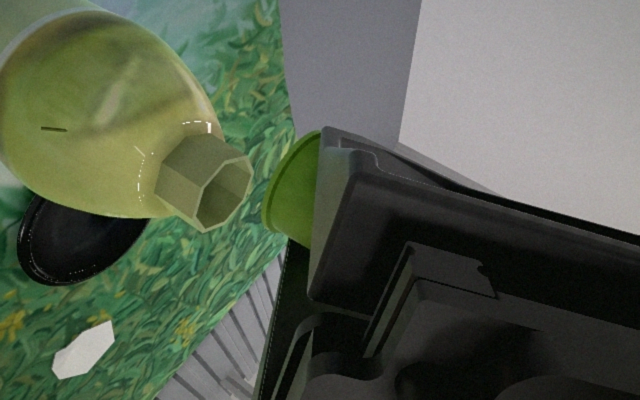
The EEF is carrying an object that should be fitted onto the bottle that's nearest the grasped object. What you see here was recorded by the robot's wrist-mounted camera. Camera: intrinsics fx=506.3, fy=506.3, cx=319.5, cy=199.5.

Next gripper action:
Shift the object 15 mm toward the bottom of the picture. Then push it straight on.

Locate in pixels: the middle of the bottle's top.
(224, 194)

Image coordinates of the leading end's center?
(297, 181)

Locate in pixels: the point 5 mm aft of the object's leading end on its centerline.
(311, 189)

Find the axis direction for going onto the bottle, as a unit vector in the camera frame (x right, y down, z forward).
[-0.81, -0.49, 0.33]

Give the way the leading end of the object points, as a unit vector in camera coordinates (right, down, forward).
[-0.81, -0.47, 0.34]

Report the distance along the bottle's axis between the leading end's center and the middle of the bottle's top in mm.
17 mm

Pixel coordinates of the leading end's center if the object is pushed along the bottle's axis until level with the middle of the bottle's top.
(251, 154)

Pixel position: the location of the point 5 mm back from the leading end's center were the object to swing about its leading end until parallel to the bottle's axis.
(311, 189)

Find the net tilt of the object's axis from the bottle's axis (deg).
1 degree
